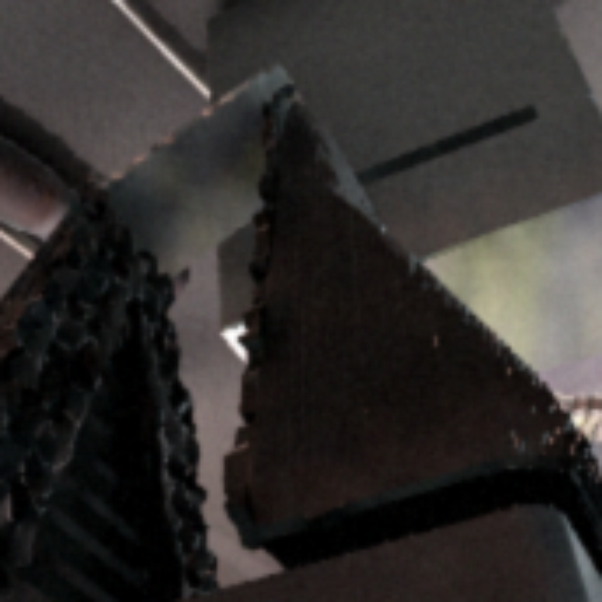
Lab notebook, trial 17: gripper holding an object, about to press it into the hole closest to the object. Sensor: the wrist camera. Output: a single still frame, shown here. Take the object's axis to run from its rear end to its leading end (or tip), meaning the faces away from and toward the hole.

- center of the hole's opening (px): (439, 148)
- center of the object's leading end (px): (248, 220)
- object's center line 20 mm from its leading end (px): (180, 127)
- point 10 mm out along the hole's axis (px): (417, 106)
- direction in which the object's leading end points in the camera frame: [0.47, 0.64, 0.61]
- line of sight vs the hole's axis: 47°
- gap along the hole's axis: 19.1 mm
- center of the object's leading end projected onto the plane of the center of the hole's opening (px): (304, 296)
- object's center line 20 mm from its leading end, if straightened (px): (180, 126)

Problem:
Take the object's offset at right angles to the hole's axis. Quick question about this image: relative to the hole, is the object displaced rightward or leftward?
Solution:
It's displaced leftward.

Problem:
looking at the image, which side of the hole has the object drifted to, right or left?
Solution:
left

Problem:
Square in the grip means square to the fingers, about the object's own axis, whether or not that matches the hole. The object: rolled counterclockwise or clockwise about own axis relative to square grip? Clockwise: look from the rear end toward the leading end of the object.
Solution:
counterclockwise

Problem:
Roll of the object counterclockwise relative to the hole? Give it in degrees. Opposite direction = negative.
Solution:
22

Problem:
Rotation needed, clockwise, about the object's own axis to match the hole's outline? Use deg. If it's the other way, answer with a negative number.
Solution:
22

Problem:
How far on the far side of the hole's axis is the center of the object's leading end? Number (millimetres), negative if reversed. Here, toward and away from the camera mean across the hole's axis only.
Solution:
-12.7

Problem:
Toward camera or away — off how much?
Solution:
12.7 mm toward the camera.

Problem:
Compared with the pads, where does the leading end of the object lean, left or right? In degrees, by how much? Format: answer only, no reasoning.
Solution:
0°

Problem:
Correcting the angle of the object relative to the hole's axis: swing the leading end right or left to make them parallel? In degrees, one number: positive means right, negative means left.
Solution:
0
